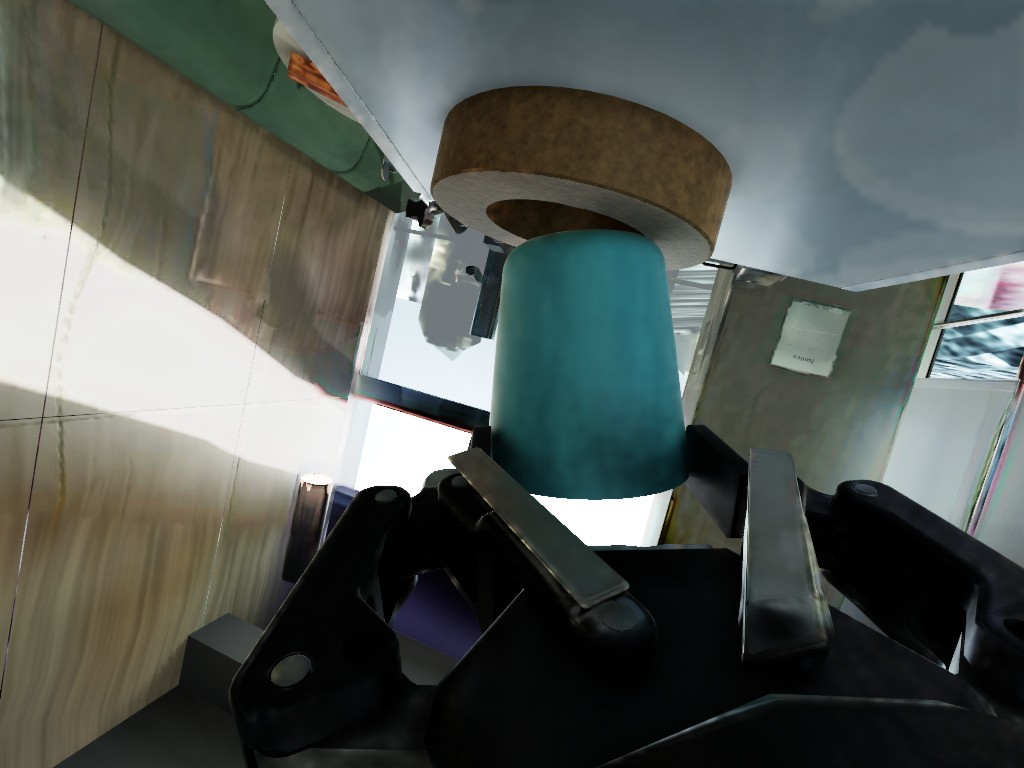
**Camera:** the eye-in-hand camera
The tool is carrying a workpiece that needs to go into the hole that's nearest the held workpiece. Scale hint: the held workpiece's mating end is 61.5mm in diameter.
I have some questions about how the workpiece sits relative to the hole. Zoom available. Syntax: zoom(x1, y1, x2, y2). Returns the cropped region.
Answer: zoom(340, 80, 810, 550)
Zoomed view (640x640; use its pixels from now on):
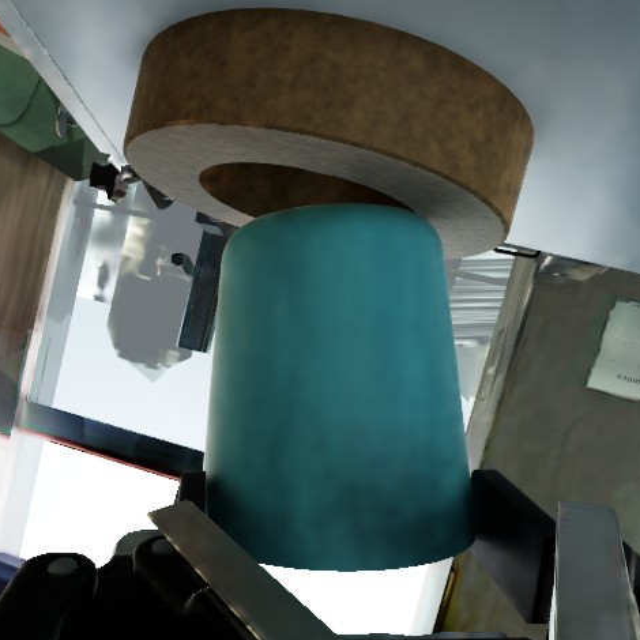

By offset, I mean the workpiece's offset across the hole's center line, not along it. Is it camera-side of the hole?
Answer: Yes.

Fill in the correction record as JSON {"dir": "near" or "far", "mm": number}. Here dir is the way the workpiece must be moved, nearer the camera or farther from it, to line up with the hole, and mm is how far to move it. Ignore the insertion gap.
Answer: {"dir": "far", "mm": 15.8}

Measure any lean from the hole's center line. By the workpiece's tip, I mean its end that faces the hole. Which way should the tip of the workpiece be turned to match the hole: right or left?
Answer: Right

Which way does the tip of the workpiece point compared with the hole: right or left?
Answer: Left

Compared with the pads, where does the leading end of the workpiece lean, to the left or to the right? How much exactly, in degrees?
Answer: Left, 1°

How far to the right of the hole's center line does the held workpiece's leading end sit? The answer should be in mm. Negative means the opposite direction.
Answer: 6.4

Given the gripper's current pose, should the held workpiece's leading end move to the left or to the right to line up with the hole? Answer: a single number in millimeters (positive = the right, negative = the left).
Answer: -6.4

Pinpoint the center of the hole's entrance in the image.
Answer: (309,207)

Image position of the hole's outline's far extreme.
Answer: (304,232)

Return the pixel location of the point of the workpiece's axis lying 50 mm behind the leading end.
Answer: (331,405)

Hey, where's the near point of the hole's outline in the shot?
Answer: (315,171)

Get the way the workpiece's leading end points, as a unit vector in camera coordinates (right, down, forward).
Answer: [-0.03, -1.00, -0.09]

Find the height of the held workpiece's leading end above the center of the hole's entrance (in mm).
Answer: 6.6 mm

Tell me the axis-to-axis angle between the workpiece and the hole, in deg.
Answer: 15°
